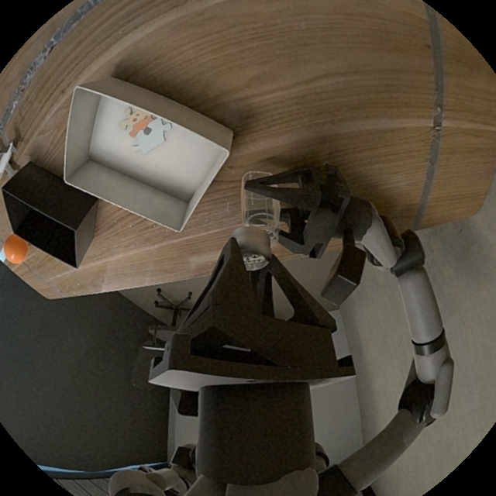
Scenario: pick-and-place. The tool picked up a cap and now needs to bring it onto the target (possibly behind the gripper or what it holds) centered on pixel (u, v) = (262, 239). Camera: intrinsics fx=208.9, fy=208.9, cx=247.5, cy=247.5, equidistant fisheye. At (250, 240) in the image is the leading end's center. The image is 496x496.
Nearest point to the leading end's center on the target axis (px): (263, 254)
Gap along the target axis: 0.0180 m
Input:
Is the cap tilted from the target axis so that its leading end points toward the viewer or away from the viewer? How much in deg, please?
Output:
3° toward
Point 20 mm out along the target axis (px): (264, 256)
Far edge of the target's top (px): (262, 250)
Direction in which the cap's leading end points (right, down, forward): [0.04, -0.79, 0.62]
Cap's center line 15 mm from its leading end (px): (249, 255)
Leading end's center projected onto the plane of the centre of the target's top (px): (249, 225)
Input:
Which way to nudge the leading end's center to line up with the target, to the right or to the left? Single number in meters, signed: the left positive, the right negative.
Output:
-0.0111
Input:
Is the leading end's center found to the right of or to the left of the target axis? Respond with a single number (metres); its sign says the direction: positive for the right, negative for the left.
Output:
-0.0111
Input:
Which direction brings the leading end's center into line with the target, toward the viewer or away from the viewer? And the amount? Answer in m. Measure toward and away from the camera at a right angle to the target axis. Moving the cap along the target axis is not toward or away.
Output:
0.0194 m away
